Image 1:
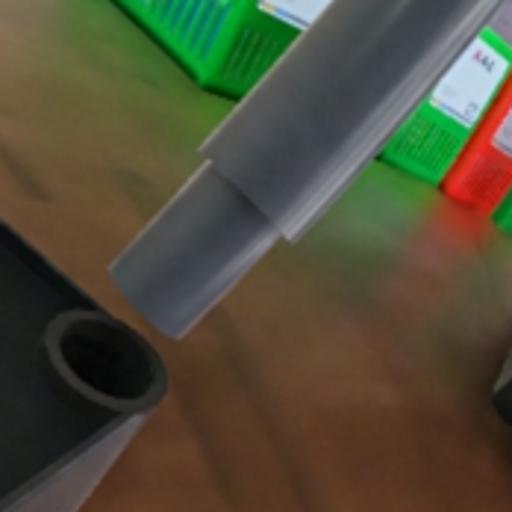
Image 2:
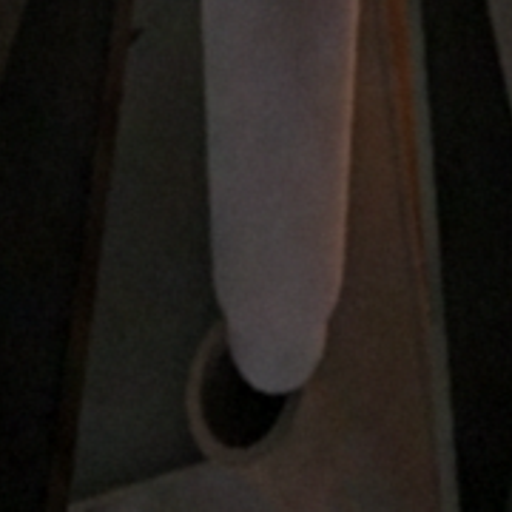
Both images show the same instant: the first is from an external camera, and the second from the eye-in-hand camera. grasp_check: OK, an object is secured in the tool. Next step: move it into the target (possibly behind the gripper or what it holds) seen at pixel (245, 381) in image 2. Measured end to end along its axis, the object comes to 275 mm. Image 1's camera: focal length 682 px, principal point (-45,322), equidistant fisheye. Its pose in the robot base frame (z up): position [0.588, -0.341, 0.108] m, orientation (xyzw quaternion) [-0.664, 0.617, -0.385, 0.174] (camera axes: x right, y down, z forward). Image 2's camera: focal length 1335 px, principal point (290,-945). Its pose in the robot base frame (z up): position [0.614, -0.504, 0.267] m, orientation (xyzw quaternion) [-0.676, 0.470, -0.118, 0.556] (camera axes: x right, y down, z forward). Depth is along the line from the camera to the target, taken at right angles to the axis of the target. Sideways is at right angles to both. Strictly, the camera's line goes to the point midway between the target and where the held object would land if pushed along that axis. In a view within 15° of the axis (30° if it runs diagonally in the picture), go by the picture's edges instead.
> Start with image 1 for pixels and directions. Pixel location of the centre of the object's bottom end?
(144,301)

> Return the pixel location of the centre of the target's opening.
(107,357)

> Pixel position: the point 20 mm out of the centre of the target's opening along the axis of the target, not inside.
(188,226)

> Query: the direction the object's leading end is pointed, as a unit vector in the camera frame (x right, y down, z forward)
[-0.61, 0.68, 0.41]

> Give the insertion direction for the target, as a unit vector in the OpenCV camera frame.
[-0.30, 0.71, 0.64]

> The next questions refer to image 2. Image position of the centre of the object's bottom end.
(276,328)

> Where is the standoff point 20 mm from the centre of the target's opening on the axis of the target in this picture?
(185,299)

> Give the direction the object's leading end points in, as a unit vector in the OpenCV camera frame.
[-0.01, 0.89, 0.47]

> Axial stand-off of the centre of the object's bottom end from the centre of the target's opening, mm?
5.3 mm

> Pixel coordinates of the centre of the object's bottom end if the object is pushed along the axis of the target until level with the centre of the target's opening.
(291,349)

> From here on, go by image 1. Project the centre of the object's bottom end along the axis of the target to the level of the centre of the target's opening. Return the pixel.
(126,331)

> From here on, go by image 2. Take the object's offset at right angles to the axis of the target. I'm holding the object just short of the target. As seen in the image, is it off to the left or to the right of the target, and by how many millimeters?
To the right, 6.3 mm

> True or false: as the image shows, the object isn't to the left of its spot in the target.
True

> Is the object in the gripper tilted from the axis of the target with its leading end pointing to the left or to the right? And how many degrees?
13 deg left

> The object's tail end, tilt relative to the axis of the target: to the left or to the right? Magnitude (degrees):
13 deg right

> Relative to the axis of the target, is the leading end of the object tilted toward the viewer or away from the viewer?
Away

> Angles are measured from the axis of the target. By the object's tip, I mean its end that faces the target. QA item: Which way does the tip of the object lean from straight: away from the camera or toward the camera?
The tip leans 19° away from the camera.
